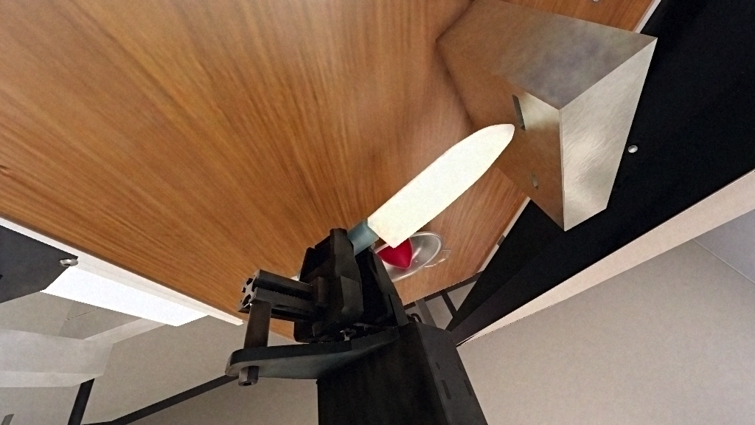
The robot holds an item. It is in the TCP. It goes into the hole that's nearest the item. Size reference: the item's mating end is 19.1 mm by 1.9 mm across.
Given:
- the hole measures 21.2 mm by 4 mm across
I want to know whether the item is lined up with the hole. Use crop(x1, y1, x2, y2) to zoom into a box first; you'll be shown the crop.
crop(430, 60, 590, 220)
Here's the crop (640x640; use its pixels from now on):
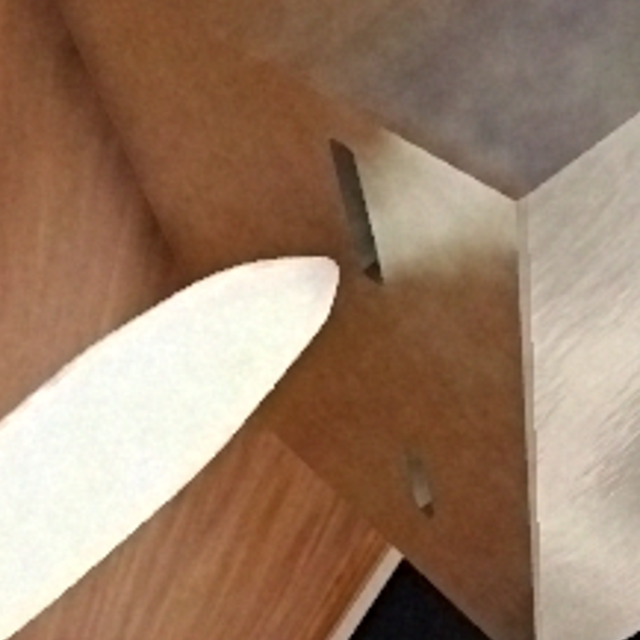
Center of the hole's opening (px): (358, 217)
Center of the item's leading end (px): (336, 266)
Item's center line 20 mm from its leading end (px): (180, 385)
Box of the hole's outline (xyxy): [330, 138, 383, 285]
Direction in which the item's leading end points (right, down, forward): [0.75, -0.59, -0.31]
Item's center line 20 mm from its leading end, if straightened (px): (180, 385)
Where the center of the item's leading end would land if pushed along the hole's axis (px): (351, 254)
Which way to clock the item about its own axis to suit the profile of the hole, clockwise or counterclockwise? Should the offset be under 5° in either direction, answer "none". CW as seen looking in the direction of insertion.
Clockwise
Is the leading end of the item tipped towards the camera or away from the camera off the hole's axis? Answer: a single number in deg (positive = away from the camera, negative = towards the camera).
+1
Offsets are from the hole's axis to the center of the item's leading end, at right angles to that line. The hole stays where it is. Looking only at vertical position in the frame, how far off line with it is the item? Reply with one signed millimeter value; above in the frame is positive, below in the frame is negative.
-2.7 mm
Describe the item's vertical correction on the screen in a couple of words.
Move it up
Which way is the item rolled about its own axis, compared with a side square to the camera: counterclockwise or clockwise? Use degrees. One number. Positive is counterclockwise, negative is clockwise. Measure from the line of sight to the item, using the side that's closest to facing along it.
-31
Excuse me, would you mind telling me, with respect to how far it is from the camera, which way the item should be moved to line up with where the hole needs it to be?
Nearer the camera
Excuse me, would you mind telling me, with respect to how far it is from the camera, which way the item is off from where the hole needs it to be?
Too far from the camera
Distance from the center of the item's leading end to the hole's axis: 8.7 mm
